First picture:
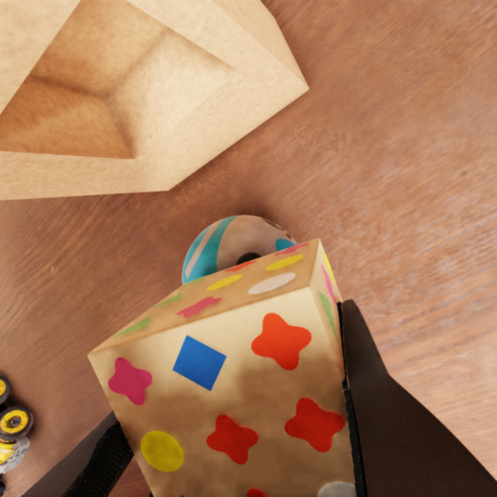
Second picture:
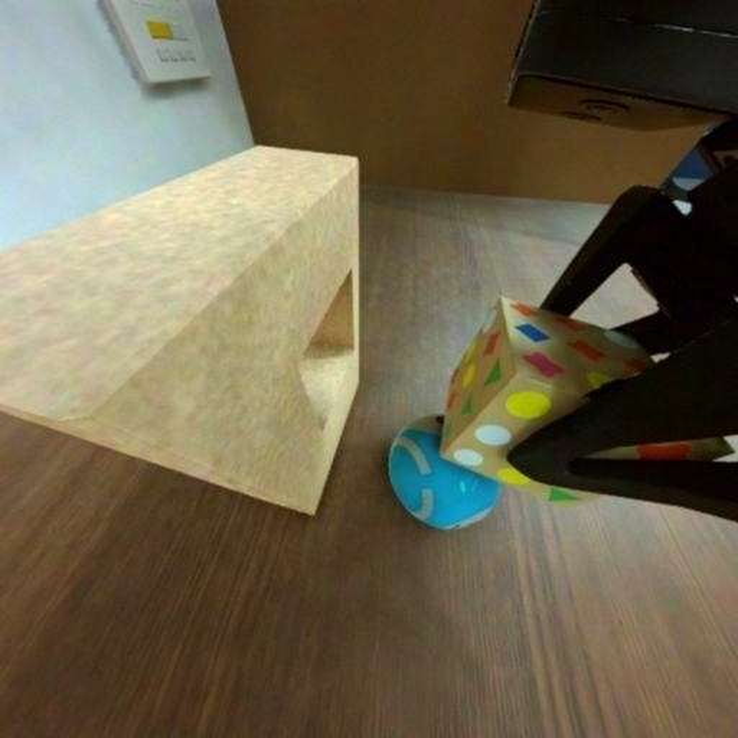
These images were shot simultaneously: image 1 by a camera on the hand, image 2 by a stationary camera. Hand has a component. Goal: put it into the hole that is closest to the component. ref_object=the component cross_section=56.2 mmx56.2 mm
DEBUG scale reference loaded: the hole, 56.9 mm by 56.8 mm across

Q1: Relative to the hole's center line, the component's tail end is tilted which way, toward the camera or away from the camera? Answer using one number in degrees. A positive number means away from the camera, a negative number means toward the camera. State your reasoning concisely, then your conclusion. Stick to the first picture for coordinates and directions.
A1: Leading end at x=224, y=282
50 mm back along its center line: x=284, y=431
If it were straight, that would be at x=299, y=438
The difference has a component of 11.9 px away from the camera
At about 1.88 px/mm, that's 11.9 / 1.88 = 6.3 mm
Its tail end leans asin(6.3 / 50) = 7° that way, so its leading end points toward the camera
Answer: 7
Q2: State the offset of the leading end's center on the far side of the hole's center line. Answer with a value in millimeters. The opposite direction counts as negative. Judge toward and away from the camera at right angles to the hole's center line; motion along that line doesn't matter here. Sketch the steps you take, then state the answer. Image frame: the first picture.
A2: The first picture: leading end at x=224, y=282, hole at x=122, y=105
The second picture: leading end at x=468, y=375, hole at x=336, y=354
Let g be the gap along the axis, d the offset away from the first picture's camera, and s the offset to the right in the first picture
s ≈ 4.1 mm
In the first picture it looks 51.1 mm out along the axis: 0.86 g + 0.51 d - 0.01 s = 51.1
In the second picture it looks -3.9 mm across the axis (down is positive): 0.96 d - 0.29 s = -3.9
Solving: g = 61.1 mm, d = -2.8 mm
Answer: -2.8
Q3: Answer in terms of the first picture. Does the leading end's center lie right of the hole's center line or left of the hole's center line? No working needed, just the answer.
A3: Right
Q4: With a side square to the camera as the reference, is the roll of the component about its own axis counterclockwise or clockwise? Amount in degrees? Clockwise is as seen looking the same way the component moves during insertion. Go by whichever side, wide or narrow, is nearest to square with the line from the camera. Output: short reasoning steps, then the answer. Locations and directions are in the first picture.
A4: Across its leading end, its midline runs from x=147, y=307 to x=315, y=251
Square to the camera, that would run from x=132, y=319 to x=309, y=246
So it's rolled about 24° counterclockwise
Answer: 24° counterclockwise
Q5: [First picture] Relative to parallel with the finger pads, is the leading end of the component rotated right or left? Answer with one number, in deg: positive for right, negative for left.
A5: 0
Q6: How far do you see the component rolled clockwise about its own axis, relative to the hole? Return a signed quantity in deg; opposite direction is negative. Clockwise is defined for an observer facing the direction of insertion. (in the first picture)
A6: 11
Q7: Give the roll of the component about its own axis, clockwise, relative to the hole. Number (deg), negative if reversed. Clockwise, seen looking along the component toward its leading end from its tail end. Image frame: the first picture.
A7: 11
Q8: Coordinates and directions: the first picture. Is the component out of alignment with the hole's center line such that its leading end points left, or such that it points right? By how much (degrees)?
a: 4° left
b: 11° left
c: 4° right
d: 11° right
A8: c
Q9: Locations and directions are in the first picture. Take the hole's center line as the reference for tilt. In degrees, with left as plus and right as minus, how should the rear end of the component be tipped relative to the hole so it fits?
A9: -4°
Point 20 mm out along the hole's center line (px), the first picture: x=151, y=165
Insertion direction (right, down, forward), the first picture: [-0.44, -0.90, 0.02]
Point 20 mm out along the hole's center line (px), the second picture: x=377, y=364
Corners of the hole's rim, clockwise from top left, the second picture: x=352, y=265, x=354, y=350, x=322, y=433, x=296, y=365
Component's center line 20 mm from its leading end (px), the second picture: x=513, y=391
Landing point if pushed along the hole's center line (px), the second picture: x=339, y=347
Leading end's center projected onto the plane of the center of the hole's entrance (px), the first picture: x=133, y=95
